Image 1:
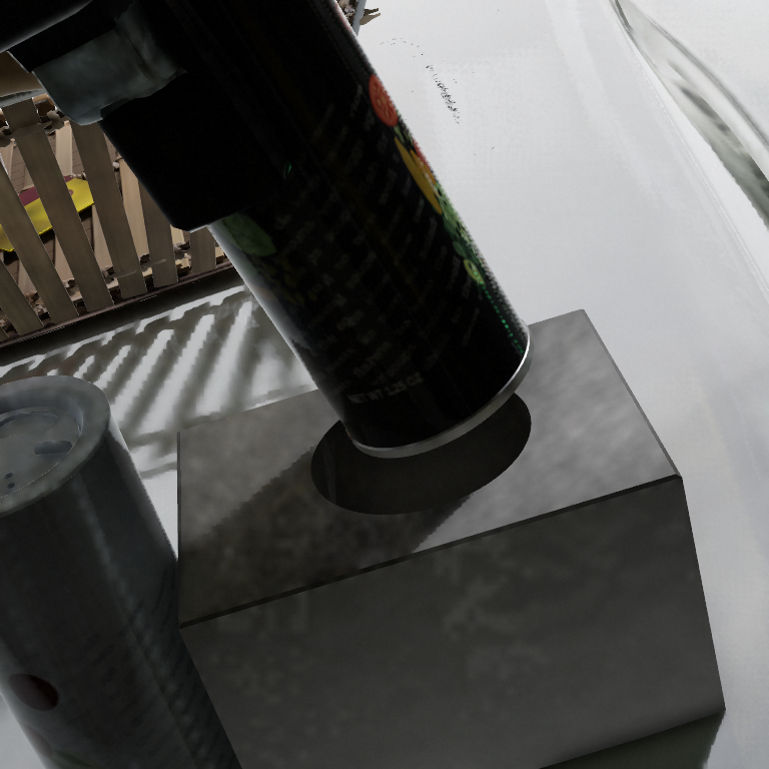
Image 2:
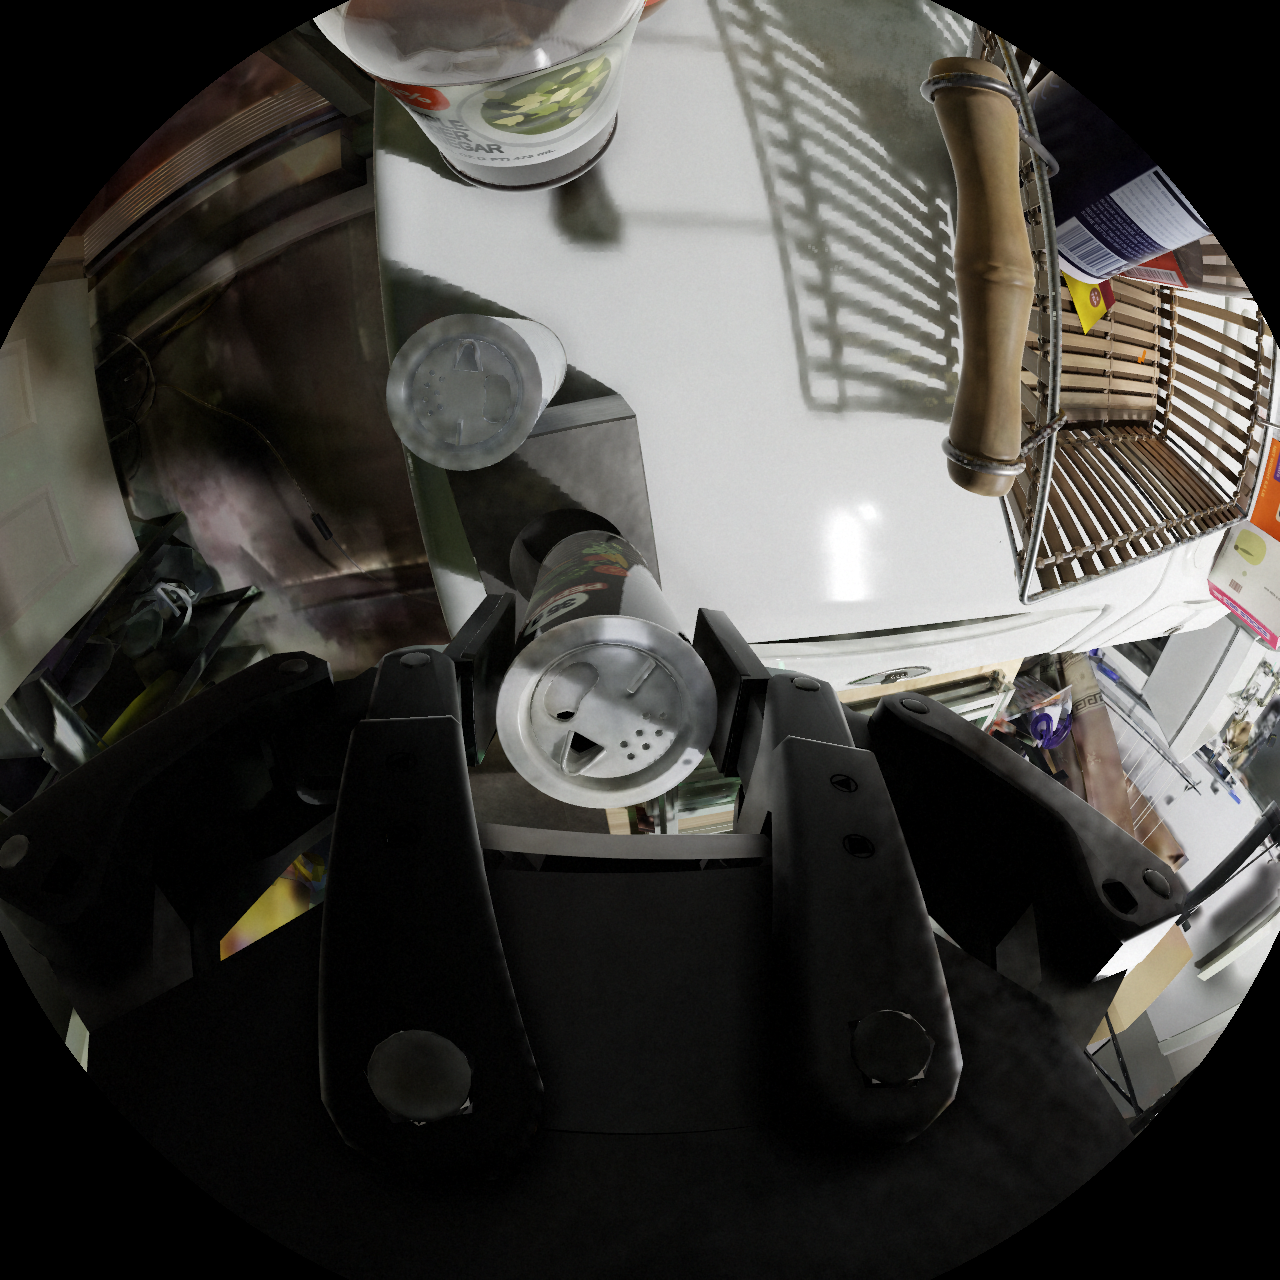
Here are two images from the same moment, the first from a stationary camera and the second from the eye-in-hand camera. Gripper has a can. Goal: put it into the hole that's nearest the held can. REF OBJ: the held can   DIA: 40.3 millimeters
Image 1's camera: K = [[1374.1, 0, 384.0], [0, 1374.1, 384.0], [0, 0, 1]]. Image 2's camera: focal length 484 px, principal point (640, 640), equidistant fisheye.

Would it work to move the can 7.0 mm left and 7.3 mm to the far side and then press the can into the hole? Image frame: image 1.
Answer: Not yet. That move goes the wrong way. Tilt the can's rear end 14° right, pivoting on its leading end. Move the can 7.0 mm left and 7.3 mm to the near side. Then push it straight in.
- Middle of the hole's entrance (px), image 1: (419, 442)
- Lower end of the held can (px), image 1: (441, 386)
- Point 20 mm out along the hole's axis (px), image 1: (392, 354)
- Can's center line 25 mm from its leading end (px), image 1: (377, 286)
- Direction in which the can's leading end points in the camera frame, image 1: [0.49, 0.74, 0.46]
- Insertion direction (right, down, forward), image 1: [0.26, 0.82, 0.51]
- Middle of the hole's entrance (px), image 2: (569, 565)
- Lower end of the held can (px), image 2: (594, 586)
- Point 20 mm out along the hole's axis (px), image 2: (569, 593)
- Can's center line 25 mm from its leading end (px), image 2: (596, 608)
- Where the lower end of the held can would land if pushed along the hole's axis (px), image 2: (593, 578)
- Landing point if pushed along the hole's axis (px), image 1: (448, 412)

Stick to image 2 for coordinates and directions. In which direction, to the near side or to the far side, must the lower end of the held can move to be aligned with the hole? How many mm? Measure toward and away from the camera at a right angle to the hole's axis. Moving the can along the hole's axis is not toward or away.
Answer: Near side, 5.8 mm

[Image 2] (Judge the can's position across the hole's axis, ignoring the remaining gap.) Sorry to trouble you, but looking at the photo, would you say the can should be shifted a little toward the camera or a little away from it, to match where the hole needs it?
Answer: toward

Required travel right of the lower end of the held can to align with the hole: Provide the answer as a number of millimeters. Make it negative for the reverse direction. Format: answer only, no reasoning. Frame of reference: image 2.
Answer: -8.3
